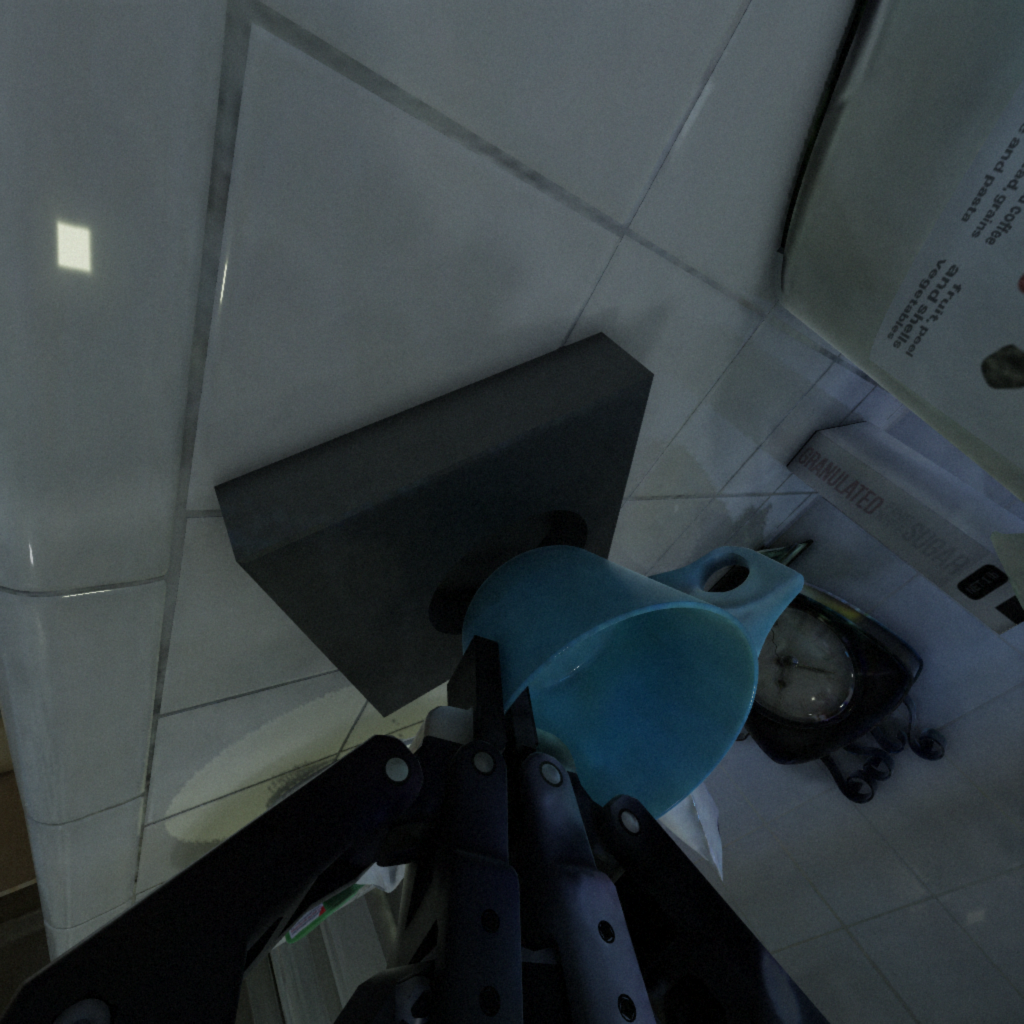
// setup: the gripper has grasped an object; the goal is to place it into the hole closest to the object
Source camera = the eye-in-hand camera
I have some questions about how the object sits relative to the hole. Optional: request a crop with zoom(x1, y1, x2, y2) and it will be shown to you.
zoom(260, 420, 660, 820)
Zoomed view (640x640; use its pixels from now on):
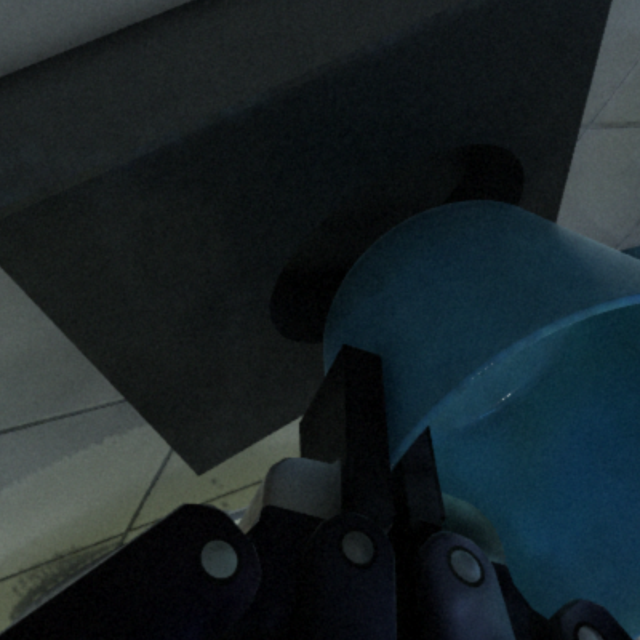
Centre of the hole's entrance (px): [404, 250]
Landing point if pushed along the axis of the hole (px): [408, 256]
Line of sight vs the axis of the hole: 65 deg
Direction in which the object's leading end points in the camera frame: [-0.36, -0.40, 0.84]
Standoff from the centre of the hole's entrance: 0.0195 m
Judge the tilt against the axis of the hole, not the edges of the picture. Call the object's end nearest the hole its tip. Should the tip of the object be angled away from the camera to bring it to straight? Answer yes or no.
no
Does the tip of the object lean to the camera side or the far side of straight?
It leans to the far side, by 26°.
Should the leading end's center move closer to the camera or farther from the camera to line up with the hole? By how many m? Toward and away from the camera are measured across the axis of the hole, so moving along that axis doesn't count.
Closer, 0.0042 m
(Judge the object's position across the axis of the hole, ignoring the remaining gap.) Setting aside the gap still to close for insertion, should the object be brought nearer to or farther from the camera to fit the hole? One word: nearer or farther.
nearer
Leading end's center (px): [447, 313]
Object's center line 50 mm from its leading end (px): [548, 455]
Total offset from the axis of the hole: 0.0042 m
